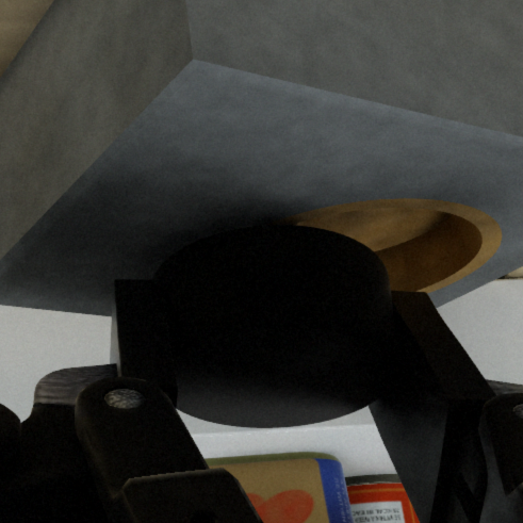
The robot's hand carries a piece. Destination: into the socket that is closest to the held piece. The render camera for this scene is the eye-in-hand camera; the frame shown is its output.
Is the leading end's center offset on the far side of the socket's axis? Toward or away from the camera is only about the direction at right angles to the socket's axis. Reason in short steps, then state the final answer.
Leading end at (267, 290), socket at (347, 264)
Gap along the axis ≈ 5.0 mm
Pushed straight in, it lands at (263, 262)
Its miss has a component of 15.1 px towards the camera
Scale that way ≈ 2.18 px/mm
Offset = 15.1 / 2.18 = 6.9 mm
So: no
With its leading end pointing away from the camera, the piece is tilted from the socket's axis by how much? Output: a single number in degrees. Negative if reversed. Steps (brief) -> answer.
If it were straight, the piece would be seen about 70° from end-on
It's seen about 60° from end-on
Its tail end leans 70 - 60 = 10° towards the camera, so its leading end points away from the camera
So: 10
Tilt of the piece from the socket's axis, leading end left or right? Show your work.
Leading end at (267, 290)
10 mm back along its center line: (271, 344)
If it were straight, that would be at (275, 347)
The difference has a component of 3.1 px left
At about 6.3 px/mm, that's 3.1 / 6.3 = 0.5 mm
Its tail end leans asin(0.5 / 10) = 3° that way, so its leading end points right
So: right
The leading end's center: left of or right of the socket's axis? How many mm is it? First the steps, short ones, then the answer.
Leading end at (267, 290), socket at (347, 264)
Gap along the axis ≈ 5.0 mm
Pushed straight in, it lands at (263, 262)
Its miss has a component of 83.3 px left
Scale that way ≈ 6.03 px/mm
Offset = 83.3 / 6.03 = 13.8 mm
So: 13.8 mm left
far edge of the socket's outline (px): (350, 306)
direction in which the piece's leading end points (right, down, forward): [0.02, -0.83, 0.56]
